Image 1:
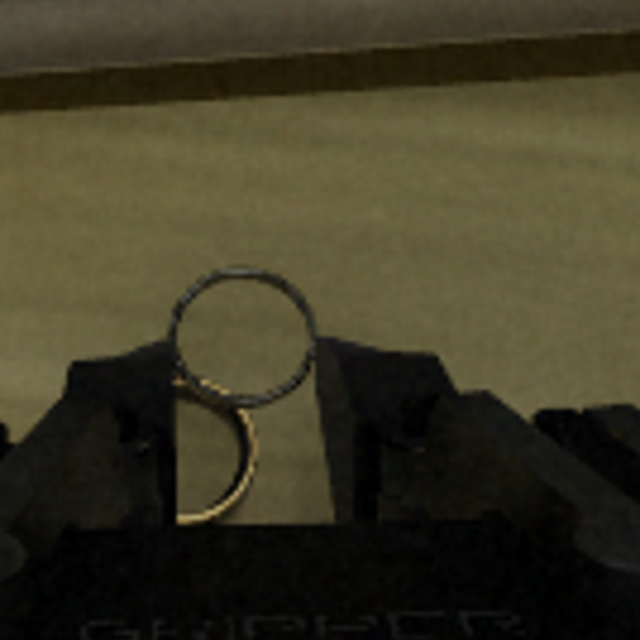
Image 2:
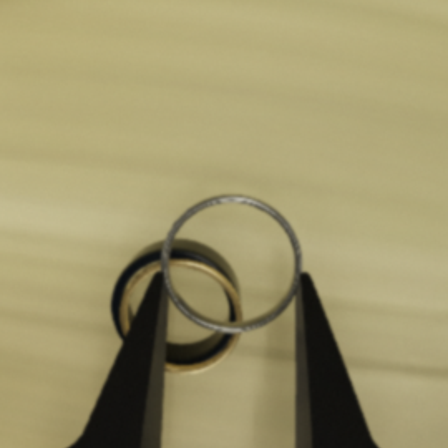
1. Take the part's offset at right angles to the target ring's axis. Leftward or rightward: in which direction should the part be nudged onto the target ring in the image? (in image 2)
Leftward
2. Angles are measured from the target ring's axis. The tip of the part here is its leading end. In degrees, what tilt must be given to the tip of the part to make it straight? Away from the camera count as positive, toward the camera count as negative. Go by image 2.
-3°
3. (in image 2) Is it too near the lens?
Yes
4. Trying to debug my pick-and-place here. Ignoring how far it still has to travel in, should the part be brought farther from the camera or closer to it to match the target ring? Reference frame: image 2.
Farther
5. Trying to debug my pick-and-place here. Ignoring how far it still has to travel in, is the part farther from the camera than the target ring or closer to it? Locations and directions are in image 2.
Closer
